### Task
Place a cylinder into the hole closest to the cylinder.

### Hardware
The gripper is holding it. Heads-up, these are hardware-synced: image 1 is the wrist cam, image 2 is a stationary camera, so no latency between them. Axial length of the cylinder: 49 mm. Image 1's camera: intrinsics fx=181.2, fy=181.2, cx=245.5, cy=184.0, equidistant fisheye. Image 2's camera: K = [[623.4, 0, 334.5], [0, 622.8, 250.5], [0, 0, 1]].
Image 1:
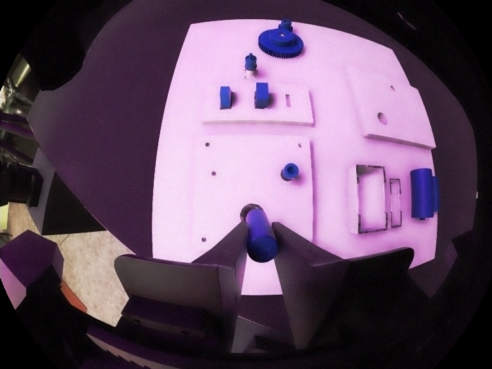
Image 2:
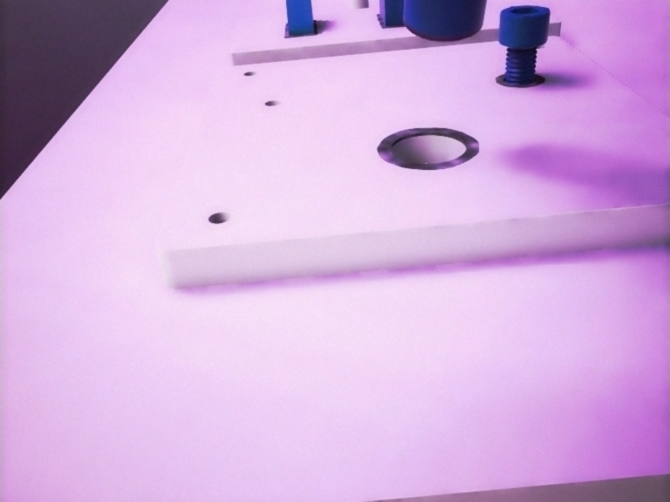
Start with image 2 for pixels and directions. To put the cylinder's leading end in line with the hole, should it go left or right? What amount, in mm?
left, 2.8 mm
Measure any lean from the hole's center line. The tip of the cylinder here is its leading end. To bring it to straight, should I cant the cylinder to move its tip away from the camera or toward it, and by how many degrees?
Tip toward the camera, 15°
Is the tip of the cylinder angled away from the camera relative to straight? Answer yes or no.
yes
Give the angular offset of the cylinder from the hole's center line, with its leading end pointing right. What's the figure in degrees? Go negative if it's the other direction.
-5
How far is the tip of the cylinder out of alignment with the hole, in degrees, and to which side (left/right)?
5 degrees, left
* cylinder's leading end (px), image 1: (256, 218)
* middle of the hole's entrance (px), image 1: (252, 216)
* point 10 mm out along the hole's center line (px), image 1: (252, 216)
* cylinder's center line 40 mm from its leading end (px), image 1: (261, 242)
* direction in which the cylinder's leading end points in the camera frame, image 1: [-0.01, -0.13, 0.99]
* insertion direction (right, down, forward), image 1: [0.02, 0.14, 0.99]
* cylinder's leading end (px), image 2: (442, 22)
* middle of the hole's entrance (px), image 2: (428, 147)
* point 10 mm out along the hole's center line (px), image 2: (428, 103)
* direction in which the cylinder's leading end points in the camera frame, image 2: [0.03, 0.66, 0.75]
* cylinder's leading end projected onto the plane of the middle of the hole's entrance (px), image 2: (440, 147)
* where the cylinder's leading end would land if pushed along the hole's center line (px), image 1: (255, 217)
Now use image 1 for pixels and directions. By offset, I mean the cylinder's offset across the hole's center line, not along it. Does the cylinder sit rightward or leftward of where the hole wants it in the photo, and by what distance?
Rightward, 2.7 mm
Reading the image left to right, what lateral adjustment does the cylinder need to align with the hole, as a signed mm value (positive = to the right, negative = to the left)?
-2.7 mm
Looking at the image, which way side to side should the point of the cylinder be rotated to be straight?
Right
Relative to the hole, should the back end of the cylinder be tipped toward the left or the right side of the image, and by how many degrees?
Toward the left side, 2 degrees
